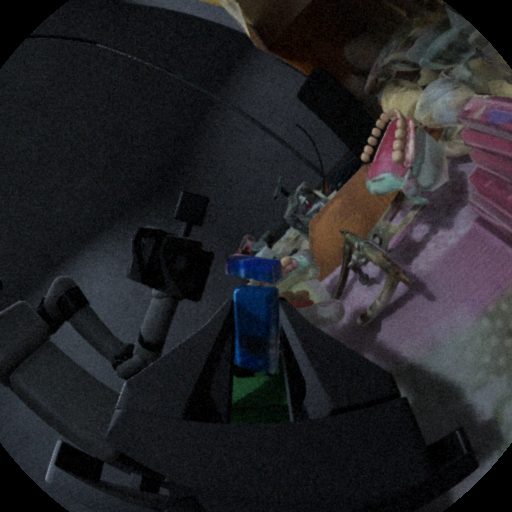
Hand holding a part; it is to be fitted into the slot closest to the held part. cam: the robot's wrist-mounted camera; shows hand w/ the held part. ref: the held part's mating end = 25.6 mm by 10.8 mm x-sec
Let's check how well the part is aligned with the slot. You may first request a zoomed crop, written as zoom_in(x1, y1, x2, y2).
zoom_in(170, 220, 340, 390)
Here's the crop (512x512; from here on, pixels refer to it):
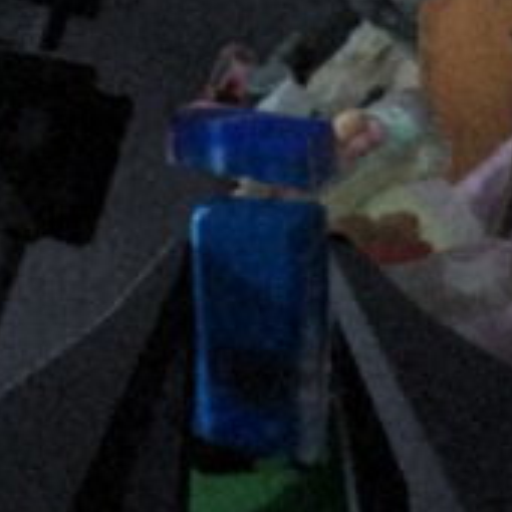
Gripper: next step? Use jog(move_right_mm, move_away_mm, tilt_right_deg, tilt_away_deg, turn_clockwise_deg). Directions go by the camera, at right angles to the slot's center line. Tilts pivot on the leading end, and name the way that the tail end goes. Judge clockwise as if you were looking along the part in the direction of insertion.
jog(-0.2, 0.0, 1, -2, -27)
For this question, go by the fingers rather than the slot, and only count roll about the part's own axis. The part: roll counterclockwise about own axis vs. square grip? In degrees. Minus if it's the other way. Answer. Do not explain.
-19
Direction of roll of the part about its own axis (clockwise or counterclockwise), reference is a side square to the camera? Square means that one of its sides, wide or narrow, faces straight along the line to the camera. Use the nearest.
Clockwise
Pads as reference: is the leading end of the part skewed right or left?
Left
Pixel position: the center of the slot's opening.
[259, 449]
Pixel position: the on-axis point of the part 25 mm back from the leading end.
[264, 343]
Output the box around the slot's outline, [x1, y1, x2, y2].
[190, 424, 329, 475]
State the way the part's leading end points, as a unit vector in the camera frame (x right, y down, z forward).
[-0.03, 0.97, 0.25]
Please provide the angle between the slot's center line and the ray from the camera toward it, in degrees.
44
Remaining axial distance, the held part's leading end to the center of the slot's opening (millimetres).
2 mm
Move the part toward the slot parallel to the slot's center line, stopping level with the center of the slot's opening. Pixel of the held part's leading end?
[260, 449]
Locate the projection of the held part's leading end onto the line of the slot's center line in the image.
[259, 442]
